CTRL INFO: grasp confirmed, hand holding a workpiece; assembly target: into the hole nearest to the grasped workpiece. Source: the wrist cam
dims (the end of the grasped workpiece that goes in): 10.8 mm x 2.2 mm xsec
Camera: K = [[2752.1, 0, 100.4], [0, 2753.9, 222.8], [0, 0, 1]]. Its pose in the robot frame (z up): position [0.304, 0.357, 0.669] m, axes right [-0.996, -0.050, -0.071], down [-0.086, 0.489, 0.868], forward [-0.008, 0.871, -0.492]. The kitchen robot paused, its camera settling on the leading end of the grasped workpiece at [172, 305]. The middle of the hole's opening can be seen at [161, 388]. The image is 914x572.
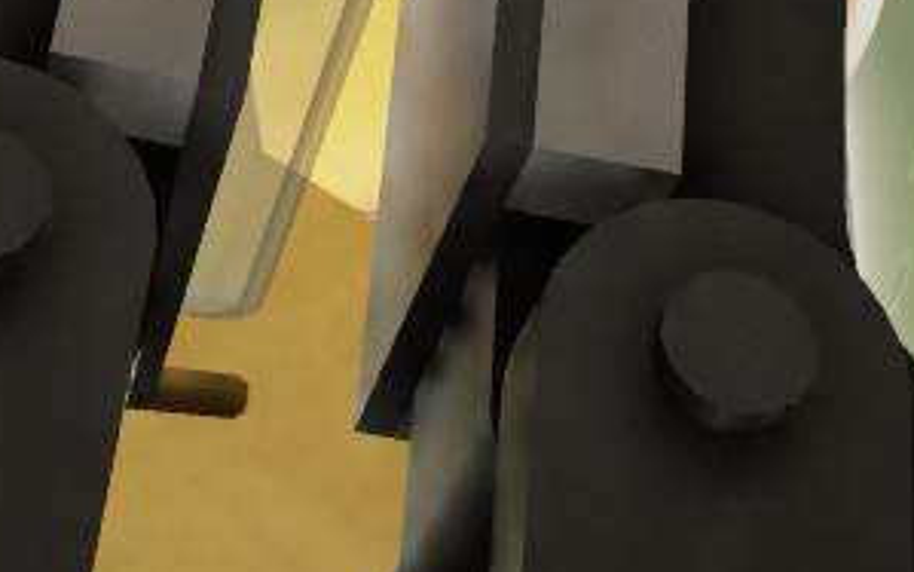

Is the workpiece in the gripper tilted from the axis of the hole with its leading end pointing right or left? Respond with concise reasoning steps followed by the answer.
Leading end at [172, 305]
30 mm back along its center line: [247, 70]
If it were straight, that would be at [211, 54]
The difference has a component of 38.6 px right
At about 18.12 px/mm, that's 38.6 / 18.12 = 2.1 mm
Its tail end leans asin(2.1 / 30) = 4° that way, so its leading end points left
So: left
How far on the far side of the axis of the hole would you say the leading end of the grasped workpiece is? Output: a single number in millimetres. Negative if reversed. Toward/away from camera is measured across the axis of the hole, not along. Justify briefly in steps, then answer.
Leading end at [172, 305], hole at [161, 388]
Gap along the axis ≈ 15.6 mm
Pushed straight in, it lands at [156, 409]
Its miss has a component of 21.1 px towards the camera
Scale that way ≈ 12.9 px/mm
Offset = 21.1 / 12.9 = 1.6 mm
So: -1.6
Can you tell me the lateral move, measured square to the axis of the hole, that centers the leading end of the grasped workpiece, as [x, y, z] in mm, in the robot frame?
[-0.3, 0.0, -1.6]
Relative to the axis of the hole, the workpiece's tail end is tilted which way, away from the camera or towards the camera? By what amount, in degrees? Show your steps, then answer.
Leading end at [172, 305]
30 mm back along its center line: [247, 70]
If it were straight, that would be at [211, 54]
The difference has a component of 9.9 px towards the camera
At about 15.2 px/mm, that's 9.9 / 15.2 = 0.7 mm
Its tail end leans asin(0.7 / 30) = 1° that way, so its leading end points away from the camera
So: towards, 1°
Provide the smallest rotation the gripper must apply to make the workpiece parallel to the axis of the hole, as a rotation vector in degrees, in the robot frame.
[2, 0, 4]
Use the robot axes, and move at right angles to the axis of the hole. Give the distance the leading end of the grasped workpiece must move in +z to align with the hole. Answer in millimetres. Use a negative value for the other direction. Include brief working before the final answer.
Move right ≈ 0.2 mm, along [-1.00, 0.00, 0.08]
Move away from the camera ≈ 1.6 mm, along [-0.08, 0.00, -1.00]
z: 0.2 × 0.08 + 1.6 × -1.0 = -1.6 mm
So: -1.6
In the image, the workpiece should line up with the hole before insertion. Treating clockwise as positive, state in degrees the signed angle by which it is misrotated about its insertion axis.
+12°
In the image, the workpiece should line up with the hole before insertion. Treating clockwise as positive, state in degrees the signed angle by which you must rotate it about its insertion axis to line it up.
-12°
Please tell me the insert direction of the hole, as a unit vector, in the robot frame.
[0.00, 1.00, 0.00]
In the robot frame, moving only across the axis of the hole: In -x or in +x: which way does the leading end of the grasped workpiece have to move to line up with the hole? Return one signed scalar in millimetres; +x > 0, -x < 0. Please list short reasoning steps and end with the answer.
Move right ≈ 0.2 mm, along [-1.00, 0.00, 0.08]
Move away from the camera ≈ 1.6 mm, along [-0.08, 0.00, -1.00]
x: 0.2 × -1.0 + 1.6 × -0.08 = -0.3 mm
So: -0.3
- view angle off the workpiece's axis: 27°
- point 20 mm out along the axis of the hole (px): [183, 251]
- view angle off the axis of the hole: 26°
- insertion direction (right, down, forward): [-0.05, 0.49, 0.87]
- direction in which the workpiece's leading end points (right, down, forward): [-0.12, 0.46, 0.88]
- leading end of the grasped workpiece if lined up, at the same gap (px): [178, 284]
